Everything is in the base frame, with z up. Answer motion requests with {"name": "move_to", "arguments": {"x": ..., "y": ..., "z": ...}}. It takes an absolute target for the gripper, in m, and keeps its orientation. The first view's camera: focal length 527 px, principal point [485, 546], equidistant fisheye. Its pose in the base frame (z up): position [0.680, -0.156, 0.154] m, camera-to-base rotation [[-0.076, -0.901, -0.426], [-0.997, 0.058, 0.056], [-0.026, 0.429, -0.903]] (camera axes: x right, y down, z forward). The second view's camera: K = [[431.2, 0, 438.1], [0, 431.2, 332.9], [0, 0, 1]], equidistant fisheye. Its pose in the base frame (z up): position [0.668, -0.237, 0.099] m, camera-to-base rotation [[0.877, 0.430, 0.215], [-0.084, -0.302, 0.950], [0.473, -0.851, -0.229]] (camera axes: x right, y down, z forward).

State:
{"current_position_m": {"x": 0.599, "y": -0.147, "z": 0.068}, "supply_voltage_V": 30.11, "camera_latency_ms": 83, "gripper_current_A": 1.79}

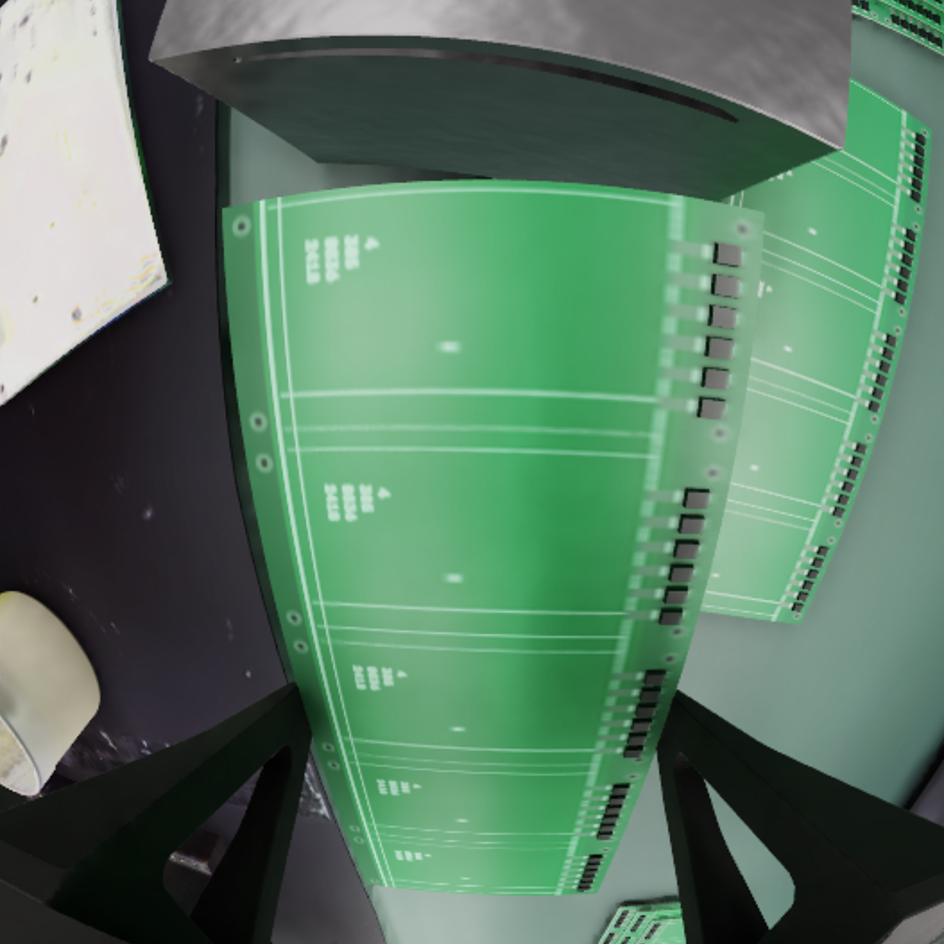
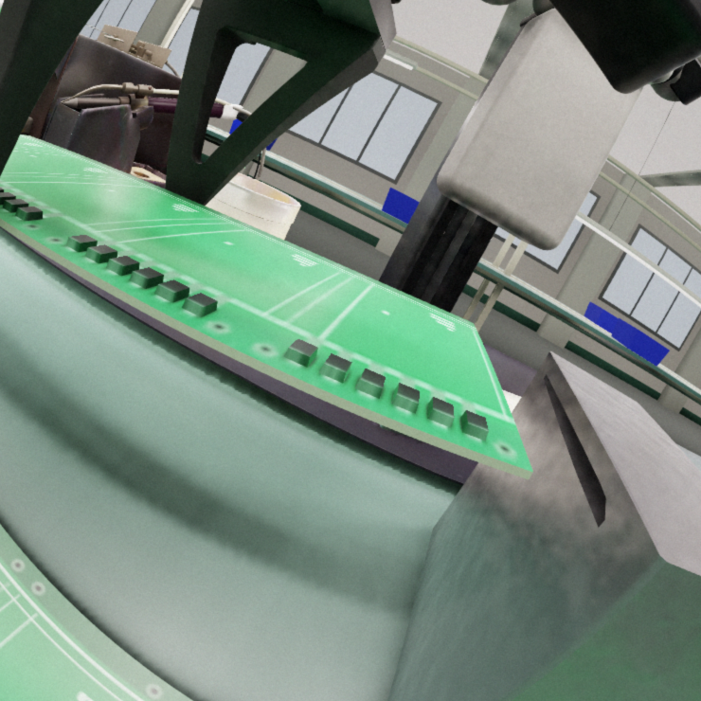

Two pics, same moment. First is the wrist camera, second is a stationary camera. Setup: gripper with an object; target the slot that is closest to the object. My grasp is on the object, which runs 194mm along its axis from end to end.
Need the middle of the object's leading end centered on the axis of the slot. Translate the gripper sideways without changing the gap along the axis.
{"name": "move_to", "arguments": {"x": 0.600, "y": -0.142, "z": 0.064}}
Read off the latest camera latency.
83 ms
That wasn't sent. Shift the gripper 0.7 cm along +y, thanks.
{"name": "move_to", "arguments": {"x": 0.599, "y": -0.140, "z": 0.068}}
